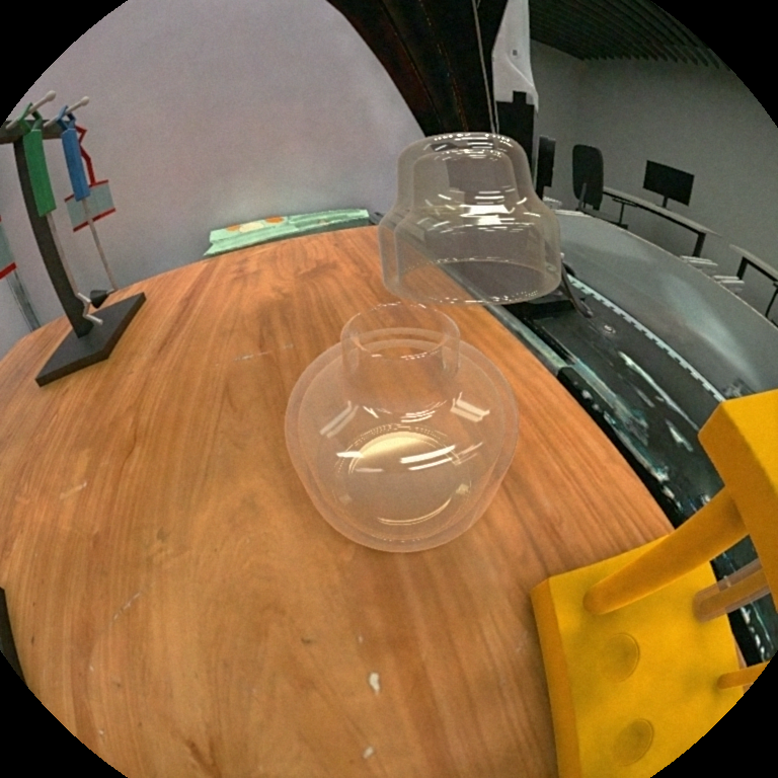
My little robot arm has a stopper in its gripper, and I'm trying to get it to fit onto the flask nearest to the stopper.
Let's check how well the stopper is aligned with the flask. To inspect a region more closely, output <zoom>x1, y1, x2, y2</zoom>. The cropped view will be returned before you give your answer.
<zoom>260, 20, 670, 430</zoom>
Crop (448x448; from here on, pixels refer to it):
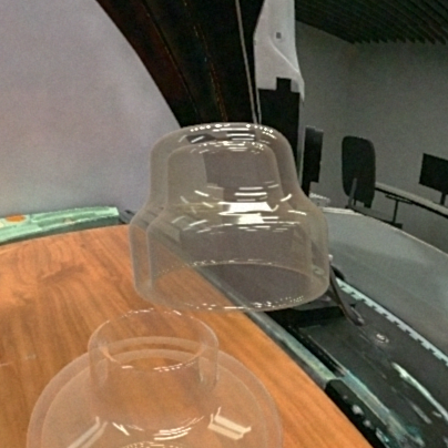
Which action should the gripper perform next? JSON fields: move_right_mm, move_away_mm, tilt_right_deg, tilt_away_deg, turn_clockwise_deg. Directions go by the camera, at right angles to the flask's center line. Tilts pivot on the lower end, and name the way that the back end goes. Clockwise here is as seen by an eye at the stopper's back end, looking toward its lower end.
{"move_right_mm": -16.6, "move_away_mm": 2.7, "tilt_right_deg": 7, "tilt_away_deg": -8, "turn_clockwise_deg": 0}
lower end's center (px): [231, 281]
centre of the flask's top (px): [152, 334]
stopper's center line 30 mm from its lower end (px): [217, 132]
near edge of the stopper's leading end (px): [241, 314]
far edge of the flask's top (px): [158, 306]
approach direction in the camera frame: [0.04, 0.74, 0.67]
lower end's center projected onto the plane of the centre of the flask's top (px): [224, 345]
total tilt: 11°
